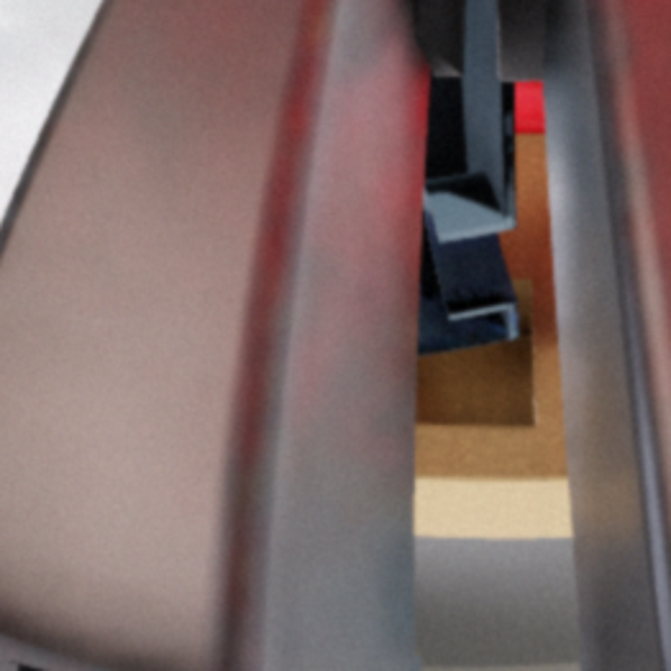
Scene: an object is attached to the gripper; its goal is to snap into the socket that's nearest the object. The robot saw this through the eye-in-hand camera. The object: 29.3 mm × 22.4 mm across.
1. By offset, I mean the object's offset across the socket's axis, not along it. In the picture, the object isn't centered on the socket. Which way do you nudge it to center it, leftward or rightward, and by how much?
Rightward, 2 mm
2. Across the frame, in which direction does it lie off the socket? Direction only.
left
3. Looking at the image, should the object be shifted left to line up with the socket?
No
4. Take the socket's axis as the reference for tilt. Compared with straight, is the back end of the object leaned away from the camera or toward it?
Toward the camera
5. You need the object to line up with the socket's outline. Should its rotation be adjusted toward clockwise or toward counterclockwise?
It should be adjusted toward clockwise.
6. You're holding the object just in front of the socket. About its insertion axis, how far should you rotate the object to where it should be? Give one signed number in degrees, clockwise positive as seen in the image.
+15°
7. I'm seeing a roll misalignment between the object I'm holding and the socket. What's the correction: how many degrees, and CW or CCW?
15° CW
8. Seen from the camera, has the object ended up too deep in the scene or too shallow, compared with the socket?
Too deep
